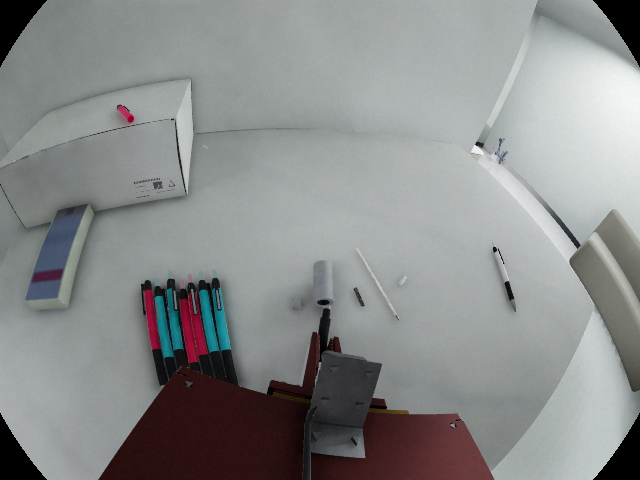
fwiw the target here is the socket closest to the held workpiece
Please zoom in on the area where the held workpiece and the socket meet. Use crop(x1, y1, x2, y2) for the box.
crop(270, 280, 370, 380)
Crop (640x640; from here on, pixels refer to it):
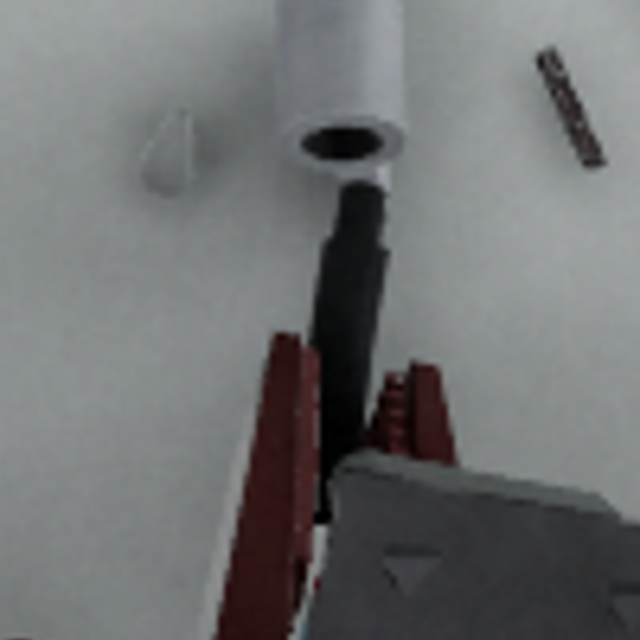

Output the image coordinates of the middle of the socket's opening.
(342,144)

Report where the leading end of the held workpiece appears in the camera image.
(363,191)

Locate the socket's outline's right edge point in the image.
(377,142)

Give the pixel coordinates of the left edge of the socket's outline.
(307,145)

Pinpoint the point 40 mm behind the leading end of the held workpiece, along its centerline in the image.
(323,462)

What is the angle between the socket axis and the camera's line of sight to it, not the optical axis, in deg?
63°

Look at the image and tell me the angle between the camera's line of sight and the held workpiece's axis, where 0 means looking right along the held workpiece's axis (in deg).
68°

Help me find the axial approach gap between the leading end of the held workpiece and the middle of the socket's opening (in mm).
10.3 mm

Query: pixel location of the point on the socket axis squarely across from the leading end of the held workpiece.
(344,207)

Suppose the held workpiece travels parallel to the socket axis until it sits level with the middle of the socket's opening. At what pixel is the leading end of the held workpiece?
(361,127)

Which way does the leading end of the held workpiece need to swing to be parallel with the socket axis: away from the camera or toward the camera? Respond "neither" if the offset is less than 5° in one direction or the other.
neither

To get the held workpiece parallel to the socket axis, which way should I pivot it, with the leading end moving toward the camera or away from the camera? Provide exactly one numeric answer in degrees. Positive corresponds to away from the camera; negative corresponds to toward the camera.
3

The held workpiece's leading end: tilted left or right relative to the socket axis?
Right

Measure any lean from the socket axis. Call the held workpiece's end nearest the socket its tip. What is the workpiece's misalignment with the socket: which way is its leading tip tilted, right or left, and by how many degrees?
Right, 9 degrees

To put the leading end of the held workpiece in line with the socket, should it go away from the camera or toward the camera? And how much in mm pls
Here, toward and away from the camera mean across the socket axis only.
Away, 5.2 mm

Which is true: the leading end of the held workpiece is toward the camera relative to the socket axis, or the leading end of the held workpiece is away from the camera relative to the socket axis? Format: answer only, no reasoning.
Toward
